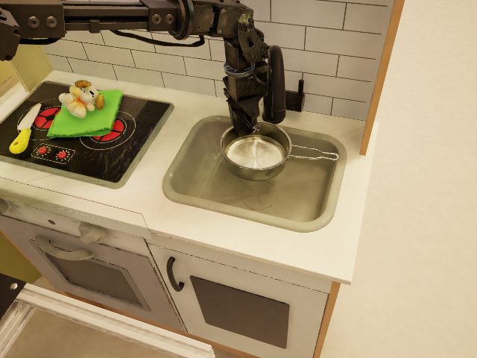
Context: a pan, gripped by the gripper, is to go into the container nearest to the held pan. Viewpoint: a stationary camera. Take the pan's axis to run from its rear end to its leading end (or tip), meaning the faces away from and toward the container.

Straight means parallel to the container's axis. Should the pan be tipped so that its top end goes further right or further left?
left
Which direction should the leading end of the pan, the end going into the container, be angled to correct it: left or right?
right
